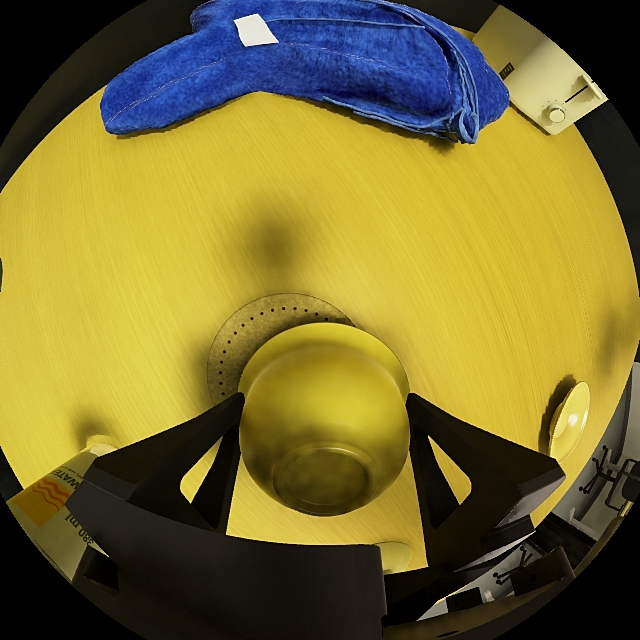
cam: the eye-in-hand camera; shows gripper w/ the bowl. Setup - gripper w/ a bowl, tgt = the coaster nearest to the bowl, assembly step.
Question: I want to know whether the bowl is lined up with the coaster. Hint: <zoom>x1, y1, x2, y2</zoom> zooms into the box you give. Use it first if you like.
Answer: <zoom>130, 140, 510, 520</zoom>
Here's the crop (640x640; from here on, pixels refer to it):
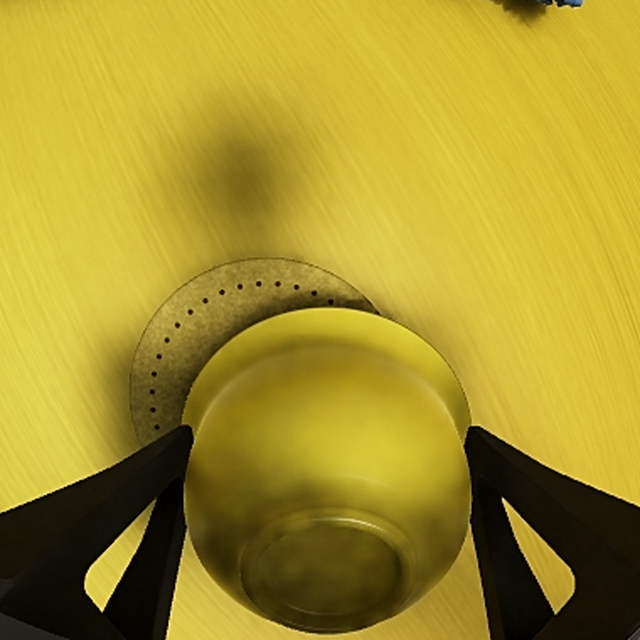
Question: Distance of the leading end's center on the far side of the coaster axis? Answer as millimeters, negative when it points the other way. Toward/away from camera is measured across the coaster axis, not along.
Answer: 17
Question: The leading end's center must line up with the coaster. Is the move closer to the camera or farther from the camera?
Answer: Closer
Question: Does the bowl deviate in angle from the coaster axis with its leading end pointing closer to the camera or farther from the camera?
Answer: Closer
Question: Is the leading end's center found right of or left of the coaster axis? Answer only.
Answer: Right
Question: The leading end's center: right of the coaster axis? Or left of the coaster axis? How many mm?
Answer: Right, 14 mm
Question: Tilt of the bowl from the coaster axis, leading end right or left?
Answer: Right
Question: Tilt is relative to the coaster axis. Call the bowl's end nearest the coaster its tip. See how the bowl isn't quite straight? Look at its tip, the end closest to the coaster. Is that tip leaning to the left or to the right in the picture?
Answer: Right
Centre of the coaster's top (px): (268, 402)
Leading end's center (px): (326, 454)
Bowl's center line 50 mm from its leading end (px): (326, 560)
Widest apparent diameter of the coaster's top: 280 px
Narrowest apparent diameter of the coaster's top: 271 px
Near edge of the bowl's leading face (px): (293, 309)
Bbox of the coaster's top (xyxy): [129, 256, 408, 530]
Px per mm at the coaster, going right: 3.0
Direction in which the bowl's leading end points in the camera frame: [0.02, -0.10, 0.99]
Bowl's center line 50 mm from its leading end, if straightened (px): (361, 536)
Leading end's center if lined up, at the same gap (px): (268, 413)
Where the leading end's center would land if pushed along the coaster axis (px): (321, 440)
